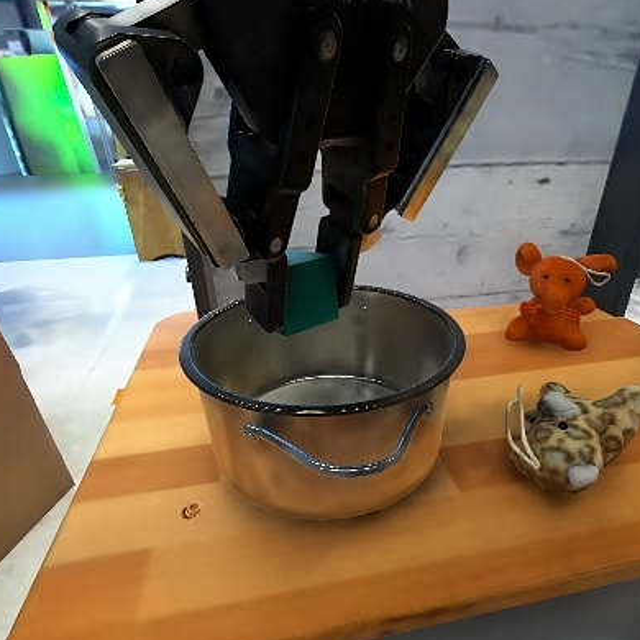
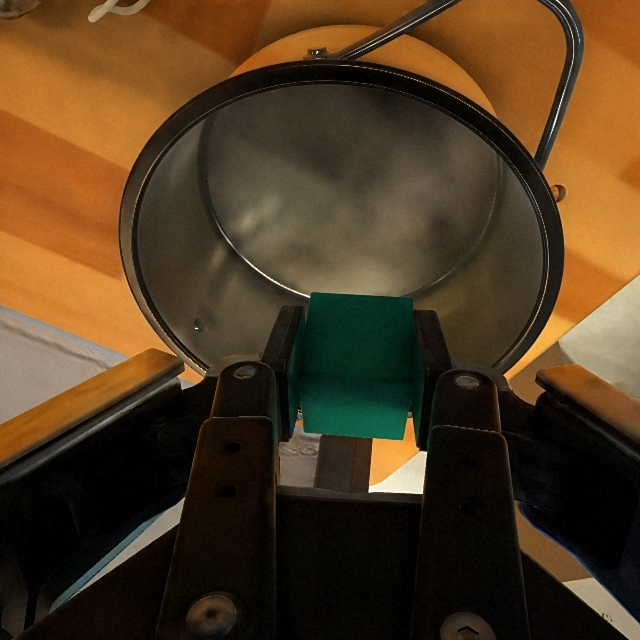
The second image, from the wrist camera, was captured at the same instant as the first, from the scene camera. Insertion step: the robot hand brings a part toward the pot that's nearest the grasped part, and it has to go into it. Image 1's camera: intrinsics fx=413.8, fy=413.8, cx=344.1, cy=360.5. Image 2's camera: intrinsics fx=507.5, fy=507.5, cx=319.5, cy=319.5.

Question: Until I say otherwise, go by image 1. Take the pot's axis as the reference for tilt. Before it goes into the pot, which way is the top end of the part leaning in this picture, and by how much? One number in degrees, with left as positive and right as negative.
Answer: 4°
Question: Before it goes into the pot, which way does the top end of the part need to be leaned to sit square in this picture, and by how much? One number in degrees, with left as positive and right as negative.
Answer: -4°
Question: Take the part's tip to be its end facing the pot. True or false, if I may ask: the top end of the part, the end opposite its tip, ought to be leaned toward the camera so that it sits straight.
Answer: True
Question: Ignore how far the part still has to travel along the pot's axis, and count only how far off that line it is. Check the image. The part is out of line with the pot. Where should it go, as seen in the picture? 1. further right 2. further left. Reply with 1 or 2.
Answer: 1
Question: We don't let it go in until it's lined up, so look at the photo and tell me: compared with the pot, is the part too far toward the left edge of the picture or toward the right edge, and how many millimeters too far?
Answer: Toward the left edge, 12.7 mm
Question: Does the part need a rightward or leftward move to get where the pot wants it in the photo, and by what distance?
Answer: Rightward, 12.7 mm
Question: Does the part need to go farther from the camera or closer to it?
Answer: Closer to the camera, by 2.8 mm.
